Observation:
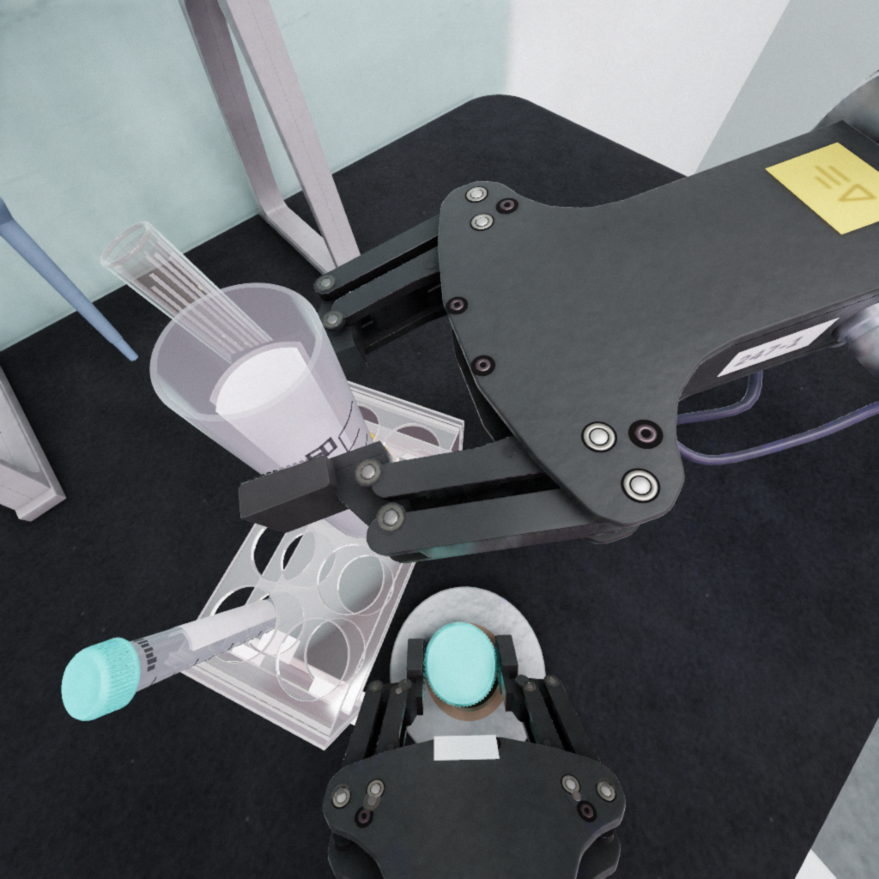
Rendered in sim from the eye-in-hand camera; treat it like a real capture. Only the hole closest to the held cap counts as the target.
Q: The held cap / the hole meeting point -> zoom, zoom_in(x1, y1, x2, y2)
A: zoom_in(360, 540, 560, 740)
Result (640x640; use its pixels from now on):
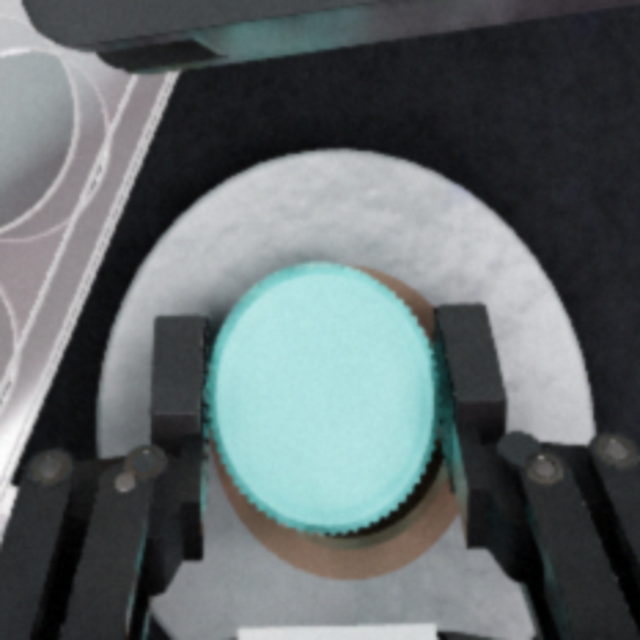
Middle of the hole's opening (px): (344, 415)
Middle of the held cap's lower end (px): (321, 388)
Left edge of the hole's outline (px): (232, 414)
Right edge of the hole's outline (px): (456, 415)
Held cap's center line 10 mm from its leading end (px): (323, 393)
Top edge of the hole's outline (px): (340, 290)
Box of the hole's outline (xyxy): [233, 290, 456, 549]
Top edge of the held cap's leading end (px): (318, 262)
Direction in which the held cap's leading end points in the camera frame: [0.01, 0.45, 0.89]
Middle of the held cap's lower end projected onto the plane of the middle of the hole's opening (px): (319, 382)

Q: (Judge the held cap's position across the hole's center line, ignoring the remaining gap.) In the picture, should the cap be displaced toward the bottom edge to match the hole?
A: Yes

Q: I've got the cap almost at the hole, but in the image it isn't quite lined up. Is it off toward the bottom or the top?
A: top

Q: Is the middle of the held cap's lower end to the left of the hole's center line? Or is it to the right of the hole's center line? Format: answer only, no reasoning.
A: Left

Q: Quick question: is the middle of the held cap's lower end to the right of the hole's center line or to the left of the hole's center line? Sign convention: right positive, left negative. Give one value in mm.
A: -4
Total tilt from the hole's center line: 2°
